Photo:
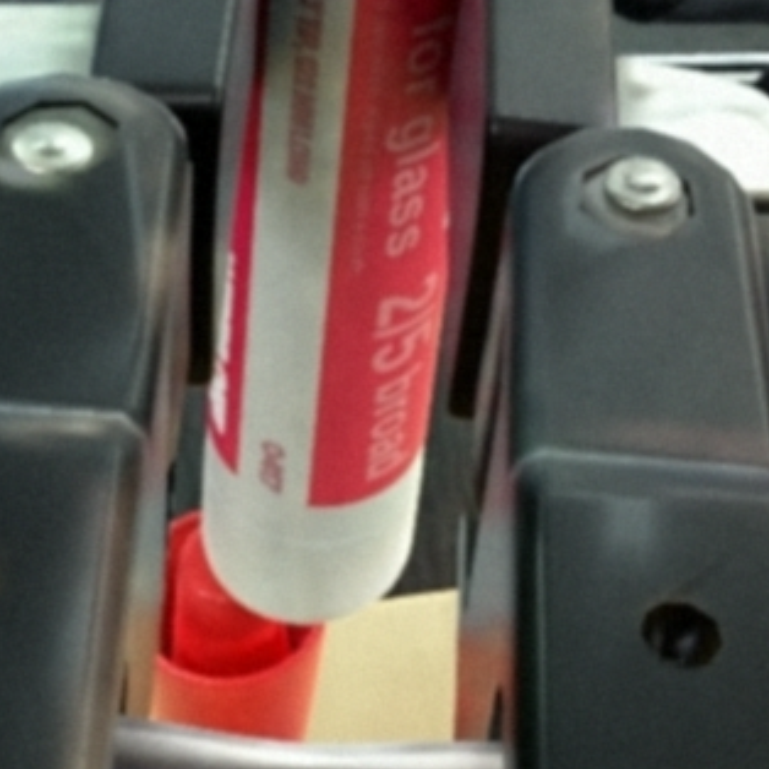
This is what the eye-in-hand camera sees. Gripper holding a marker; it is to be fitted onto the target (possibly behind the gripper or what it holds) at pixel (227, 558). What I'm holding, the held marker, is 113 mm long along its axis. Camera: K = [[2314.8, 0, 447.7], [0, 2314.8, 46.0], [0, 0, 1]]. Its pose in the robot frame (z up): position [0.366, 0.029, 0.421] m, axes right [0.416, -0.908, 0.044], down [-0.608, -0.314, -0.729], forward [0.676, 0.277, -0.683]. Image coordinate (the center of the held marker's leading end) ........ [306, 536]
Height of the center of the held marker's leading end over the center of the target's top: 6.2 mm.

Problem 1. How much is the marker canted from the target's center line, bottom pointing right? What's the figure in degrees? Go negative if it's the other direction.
-3

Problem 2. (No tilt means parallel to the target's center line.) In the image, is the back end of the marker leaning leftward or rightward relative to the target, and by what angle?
Rightward, 3°

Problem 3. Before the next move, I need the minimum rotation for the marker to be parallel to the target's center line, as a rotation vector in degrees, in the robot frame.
[-3, 0, 0]

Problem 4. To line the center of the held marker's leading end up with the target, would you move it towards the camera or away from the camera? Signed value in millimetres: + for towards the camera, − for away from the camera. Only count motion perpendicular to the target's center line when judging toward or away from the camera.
-2

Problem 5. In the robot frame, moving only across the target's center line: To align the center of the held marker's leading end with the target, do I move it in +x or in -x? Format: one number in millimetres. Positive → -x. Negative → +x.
1

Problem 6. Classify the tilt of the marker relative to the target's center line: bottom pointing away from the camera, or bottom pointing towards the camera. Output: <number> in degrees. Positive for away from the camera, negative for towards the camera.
1

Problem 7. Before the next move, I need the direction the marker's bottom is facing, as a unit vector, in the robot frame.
[-0.01, 0.06, -1.00]
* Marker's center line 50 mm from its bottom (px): [343, 144]
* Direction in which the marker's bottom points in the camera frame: [-0.10, 0.71, 0.69]
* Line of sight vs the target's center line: 34°
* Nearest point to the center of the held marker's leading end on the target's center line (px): [225, 517]
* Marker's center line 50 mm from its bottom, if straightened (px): [307, 134]
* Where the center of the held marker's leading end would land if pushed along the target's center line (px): [305, 577]
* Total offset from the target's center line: 7 mm
